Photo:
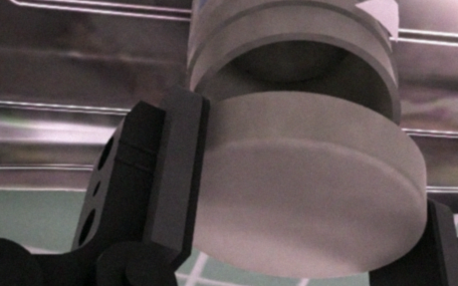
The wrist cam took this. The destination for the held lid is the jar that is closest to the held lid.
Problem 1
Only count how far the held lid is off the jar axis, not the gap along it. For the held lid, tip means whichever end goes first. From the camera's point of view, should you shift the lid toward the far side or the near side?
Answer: The near side

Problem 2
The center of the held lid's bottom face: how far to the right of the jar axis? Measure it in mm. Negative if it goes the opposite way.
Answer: -0.4

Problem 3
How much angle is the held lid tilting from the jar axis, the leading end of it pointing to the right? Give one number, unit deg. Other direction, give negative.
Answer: 9

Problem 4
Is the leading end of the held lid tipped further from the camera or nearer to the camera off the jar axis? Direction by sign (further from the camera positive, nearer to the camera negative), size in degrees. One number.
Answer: -12

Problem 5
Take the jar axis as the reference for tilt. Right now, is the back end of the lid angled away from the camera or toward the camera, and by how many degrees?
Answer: Away from the camera, 12 degrees
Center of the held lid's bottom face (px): [297, 172]
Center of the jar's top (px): [295, 122]
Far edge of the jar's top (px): [301, 197]
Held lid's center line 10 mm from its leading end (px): [293, 214]
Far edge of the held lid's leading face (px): [306, 235]
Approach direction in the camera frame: [-0.07, -0.65, 0.75]
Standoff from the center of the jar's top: 10.3 mm
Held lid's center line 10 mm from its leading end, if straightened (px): [300, 207]
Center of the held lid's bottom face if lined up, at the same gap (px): [298, 154]
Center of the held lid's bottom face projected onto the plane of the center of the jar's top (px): [295, 140]
